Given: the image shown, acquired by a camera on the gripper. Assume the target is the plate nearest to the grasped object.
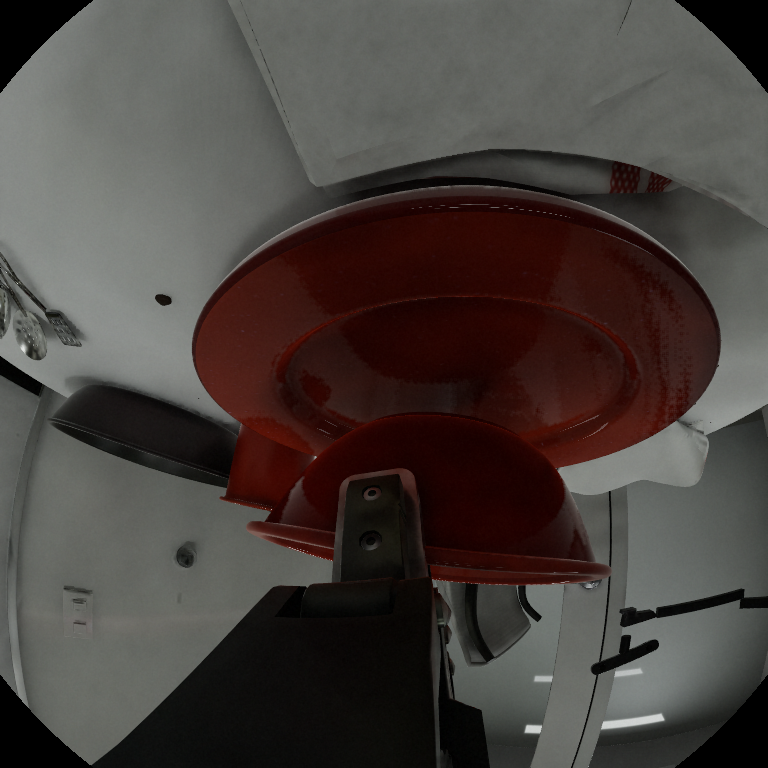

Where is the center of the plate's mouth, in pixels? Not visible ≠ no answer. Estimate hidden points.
(466, 425)

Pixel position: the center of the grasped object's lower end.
(443, 458)

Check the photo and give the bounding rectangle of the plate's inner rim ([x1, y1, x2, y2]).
[222, 236, 710, 470]

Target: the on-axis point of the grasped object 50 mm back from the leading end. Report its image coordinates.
(429, 552)

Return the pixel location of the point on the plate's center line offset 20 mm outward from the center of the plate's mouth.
(465, 464)

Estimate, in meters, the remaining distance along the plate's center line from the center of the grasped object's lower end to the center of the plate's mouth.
0.014 m

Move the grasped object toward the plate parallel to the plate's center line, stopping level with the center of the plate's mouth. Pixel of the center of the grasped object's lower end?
(444, 432)

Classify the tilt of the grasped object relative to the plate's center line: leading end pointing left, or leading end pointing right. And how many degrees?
right, 4°

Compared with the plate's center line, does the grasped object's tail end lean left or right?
left

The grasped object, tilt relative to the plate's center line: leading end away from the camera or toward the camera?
away

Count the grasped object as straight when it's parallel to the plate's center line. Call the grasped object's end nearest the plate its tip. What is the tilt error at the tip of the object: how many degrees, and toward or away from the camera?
10° away from the camera

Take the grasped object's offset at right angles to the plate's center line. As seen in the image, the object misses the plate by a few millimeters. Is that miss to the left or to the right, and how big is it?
To the left, 11 mm

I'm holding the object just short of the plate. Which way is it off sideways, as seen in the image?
Left.

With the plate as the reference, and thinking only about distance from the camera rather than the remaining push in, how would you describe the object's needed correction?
Closer to the camera

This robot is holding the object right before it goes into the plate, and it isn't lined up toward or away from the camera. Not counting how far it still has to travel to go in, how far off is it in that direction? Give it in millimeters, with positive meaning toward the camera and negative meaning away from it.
-11 mm

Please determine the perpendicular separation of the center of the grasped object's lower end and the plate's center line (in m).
0.016 m
